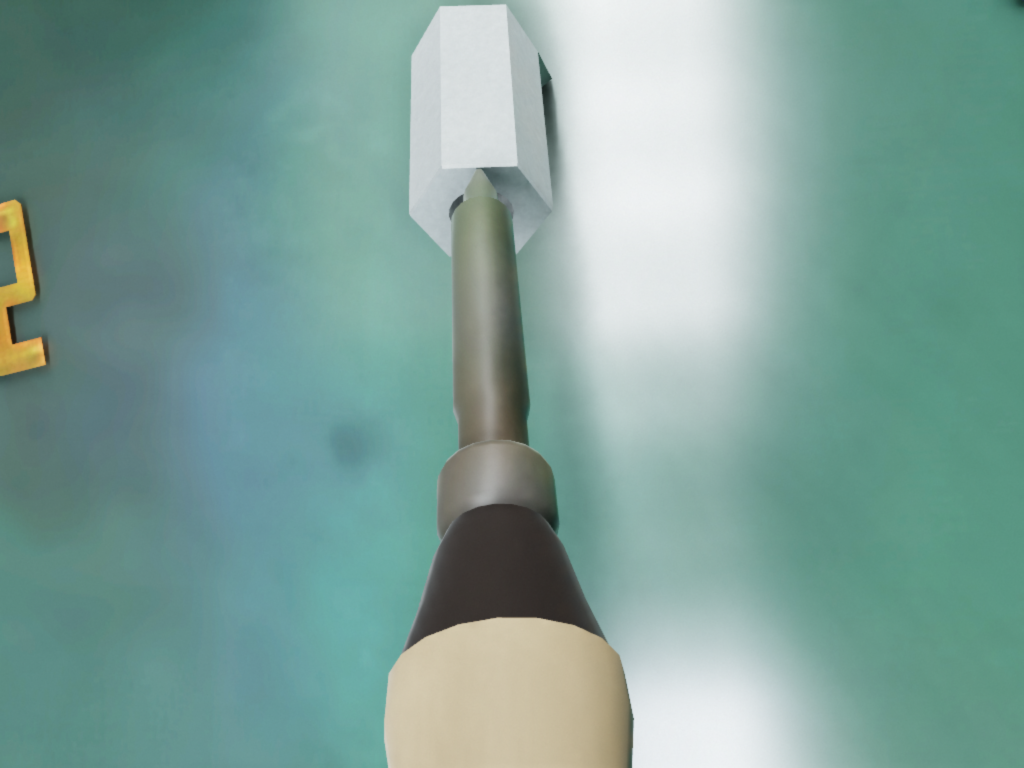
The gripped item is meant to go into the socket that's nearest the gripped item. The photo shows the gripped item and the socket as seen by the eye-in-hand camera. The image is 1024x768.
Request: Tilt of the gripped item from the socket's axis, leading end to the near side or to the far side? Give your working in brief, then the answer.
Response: Leading end at (479, 172)
50 mm back along its center line: (493, 435)
If it were straight, that would be at (491, 489)
The difference has a component of 45.7 px to the near side
At about 4.79 px/mm, that's 45.7 / 4.79 = 9.5 mm
Its tail end leans asin(9.5 / 50) = 11° that way, so its leading end points to the far side
Answer: Far side
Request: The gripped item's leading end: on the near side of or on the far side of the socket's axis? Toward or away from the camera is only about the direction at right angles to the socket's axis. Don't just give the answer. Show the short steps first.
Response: Leading end at (479, 172), socket at (481, 213)
Gap along the axis ≈ 0.9 mm
Pushed straight in, it lands at (478, 167)
Its miss has a component of 45.8 px to the near side
Scale that way ≈ 5.13 px/mm
Offset = 45.8 / 5.13 = 8.9 mm
Answer: Near side
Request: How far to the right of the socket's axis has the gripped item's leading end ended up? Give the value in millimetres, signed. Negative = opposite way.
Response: -0.1
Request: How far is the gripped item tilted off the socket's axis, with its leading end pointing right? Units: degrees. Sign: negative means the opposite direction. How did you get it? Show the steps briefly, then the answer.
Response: Leading end at (479, 172)
50 mm back along its center line: (493, 435)
If it were straight, that would be at (491, 489)
The difference has a component of 3.4 px right
At about 9.41 px/mm, that's 3.4 / 9.41 = 0.4 mm
Its tail end leans asin(0.4 / 50) = 0° that way
Answer: 0
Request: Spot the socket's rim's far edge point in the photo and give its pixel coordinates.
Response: (482, 236)
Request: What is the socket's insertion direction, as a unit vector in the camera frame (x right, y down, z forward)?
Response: [-0.05, -0.82, 0.57]
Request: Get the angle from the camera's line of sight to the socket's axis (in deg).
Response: 45°
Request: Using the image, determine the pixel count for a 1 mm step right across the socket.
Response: 6.8
